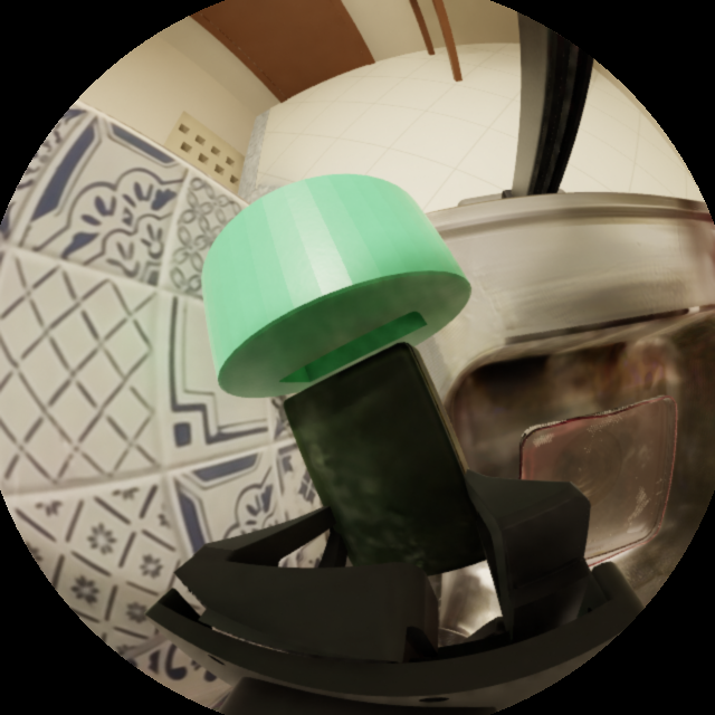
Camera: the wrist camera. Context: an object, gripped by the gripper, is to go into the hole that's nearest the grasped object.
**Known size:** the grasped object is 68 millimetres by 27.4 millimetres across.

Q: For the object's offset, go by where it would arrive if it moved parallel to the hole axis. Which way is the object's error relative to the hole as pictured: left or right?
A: Left
